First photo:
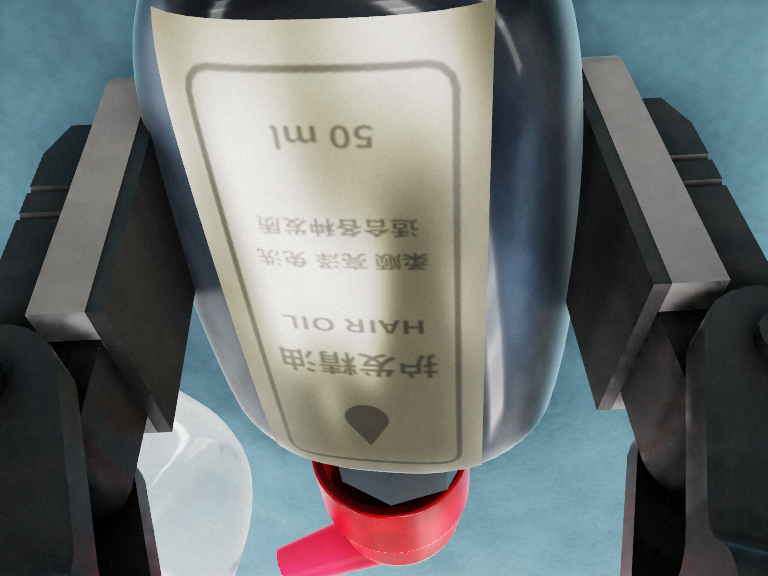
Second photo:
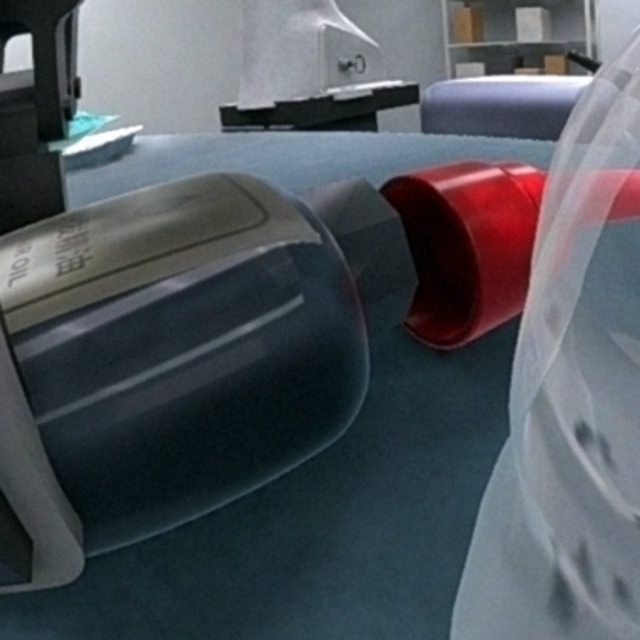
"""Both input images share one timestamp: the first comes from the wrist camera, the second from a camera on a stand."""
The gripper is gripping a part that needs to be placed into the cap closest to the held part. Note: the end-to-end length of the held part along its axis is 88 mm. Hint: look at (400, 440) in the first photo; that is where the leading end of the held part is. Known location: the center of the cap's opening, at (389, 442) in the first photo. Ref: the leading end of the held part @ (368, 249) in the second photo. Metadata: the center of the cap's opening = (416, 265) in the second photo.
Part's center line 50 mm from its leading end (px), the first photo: (376, 229)
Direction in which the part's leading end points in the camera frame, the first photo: [0.08, 0.72, 0.69]
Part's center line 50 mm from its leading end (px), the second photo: (68, 363)
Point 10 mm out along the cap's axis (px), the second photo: (368, 282)
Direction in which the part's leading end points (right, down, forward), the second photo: [0.80, -0.30, 0.52]
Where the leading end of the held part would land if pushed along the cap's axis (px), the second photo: (405, 237)
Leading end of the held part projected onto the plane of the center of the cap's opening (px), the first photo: (403, 461)
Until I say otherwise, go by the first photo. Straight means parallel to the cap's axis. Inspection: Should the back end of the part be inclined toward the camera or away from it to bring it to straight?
The back end should be inclined 3° toward the camera.
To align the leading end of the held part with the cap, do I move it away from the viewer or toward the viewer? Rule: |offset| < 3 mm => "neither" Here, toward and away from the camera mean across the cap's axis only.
Away
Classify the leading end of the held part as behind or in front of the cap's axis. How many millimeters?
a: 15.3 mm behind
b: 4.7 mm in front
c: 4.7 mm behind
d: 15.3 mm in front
b
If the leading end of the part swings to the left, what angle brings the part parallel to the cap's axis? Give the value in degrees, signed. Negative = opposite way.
-1
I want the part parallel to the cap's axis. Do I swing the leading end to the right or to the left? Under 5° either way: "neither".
neither
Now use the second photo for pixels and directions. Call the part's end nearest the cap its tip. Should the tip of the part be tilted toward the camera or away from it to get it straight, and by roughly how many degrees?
Away from the camera, 2°
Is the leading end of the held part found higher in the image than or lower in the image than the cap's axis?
Higher
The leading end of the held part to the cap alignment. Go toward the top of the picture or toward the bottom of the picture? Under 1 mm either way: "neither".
Down
